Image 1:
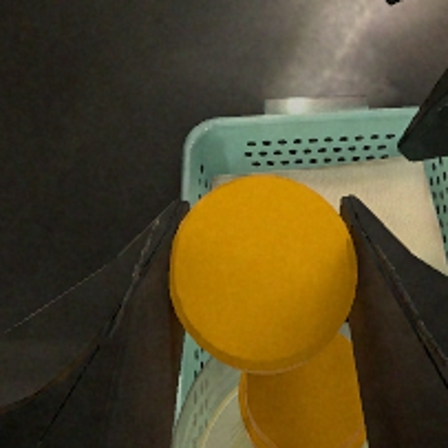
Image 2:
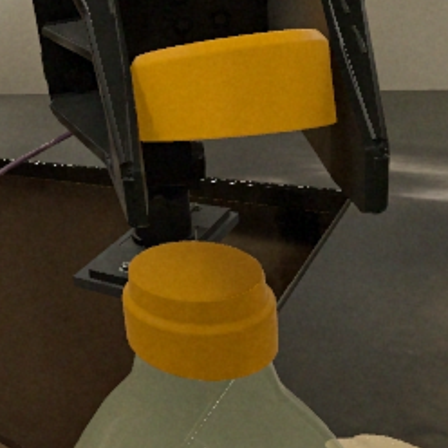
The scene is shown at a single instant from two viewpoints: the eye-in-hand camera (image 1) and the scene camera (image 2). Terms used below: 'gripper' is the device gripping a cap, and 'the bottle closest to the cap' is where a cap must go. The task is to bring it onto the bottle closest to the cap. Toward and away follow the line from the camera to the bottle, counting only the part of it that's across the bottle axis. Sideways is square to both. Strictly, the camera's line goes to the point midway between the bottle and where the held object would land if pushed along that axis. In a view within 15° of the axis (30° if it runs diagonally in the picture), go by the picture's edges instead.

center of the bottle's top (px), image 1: [306, 384]
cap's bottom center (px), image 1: [264, 279]
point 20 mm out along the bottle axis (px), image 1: [307, 356]
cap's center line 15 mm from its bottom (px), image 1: [262, 264]
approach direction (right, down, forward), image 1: [0.04, 0.65, 0.76]
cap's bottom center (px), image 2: [230, 131]
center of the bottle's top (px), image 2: [192, 267]
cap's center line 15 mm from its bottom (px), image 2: [221, 50]
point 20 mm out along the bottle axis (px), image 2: [184, 181]
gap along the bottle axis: 33.1 mm
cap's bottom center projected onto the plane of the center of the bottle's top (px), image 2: [241, 291]
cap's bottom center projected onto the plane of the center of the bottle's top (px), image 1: [269, 336]
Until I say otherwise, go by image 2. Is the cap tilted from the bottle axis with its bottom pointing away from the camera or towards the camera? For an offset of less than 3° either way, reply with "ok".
towards
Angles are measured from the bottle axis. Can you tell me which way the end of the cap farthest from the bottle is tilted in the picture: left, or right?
Left
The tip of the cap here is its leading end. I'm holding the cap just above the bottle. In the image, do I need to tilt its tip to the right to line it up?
No
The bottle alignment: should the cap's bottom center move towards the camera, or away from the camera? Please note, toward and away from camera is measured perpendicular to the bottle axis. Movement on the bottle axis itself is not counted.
away
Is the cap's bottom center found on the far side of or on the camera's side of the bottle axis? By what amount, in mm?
camera's side, 9.4 mm
